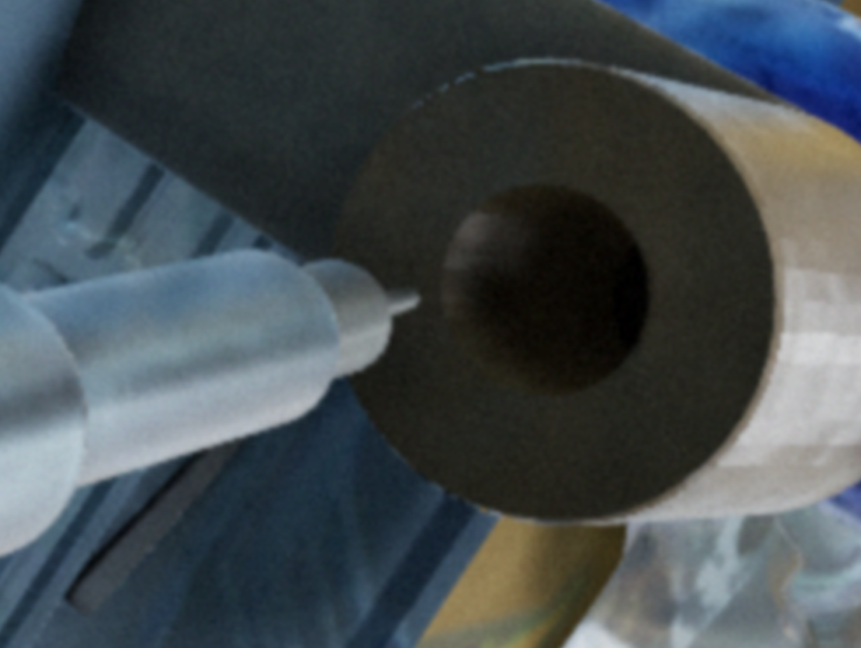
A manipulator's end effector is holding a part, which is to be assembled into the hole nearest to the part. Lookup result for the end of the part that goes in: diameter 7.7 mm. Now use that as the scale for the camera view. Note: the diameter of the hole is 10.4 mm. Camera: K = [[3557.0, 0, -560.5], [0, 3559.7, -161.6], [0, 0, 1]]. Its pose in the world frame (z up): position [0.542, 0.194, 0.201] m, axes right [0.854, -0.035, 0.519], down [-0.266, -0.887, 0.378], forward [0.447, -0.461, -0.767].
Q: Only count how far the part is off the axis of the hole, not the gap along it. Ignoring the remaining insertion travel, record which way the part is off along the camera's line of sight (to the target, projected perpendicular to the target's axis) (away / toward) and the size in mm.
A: Away, 4 mm
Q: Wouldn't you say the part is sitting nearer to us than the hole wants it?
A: No
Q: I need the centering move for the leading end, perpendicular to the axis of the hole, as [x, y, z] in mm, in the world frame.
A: [1.9, 1.7, 3.0]
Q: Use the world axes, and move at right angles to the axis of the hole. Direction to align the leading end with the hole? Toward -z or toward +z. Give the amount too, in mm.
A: +z, 3 mm
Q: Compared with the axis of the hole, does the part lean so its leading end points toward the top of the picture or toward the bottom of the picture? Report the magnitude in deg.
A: Up, 7 deg
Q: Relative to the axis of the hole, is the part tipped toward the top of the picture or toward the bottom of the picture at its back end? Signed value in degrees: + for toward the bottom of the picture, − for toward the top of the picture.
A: 7
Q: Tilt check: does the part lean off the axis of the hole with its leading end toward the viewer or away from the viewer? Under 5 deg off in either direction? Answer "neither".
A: neither
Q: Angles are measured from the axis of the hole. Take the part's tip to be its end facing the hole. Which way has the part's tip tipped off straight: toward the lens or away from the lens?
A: Away from the lens, by 2°.
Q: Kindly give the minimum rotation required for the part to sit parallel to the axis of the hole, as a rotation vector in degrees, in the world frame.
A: [-3, -3, -5]
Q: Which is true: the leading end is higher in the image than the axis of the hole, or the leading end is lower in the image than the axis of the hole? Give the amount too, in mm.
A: Lower, 1 mm
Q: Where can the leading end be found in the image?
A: (409, 298)
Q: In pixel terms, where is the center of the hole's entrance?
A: (543, 289)
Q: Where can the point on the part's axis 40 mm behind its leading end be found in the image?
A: (35, 394)
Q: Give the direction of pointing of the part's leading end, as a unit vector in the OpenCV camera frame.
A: [0.59, 0.01, 0.81]
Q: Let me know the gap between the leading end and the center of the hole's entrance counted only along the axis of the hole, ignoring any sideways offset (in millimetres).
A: 7 mm
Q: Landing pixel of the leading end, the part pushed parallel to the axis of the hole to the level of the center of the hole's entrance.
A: (466, 302)
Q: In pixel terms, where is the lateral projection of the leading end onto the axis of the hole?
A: (488, 285)
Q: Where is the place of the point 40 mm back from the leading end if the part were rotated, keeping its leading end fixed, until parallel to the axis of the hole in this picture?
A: (12, 268)
